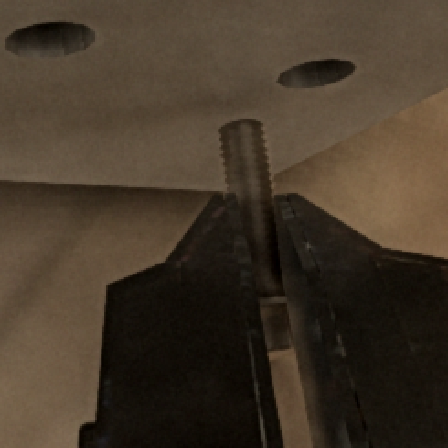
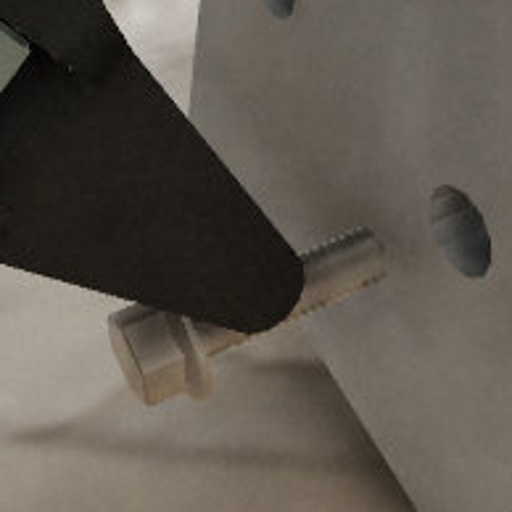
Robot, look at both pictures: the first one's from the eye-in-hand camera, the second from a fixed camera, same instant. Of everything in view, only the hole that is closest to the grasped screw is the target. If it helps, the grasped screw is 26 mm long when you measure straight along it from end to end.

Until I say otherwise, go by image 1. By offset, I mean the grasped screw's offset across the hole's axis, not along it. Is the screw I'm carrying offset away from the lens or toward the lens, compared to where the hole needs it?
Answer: It's offset away from the lens.
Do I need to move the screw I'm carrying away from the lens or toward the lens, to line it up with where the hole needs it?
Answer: I need to move it toward the lens.
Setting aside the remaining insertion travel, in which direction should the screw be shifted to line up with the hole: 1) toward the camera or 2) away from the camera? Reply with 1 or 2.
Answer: 1
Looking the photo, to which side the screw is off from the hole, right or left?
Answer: Left
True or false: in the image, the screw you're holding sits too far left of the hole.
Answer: True
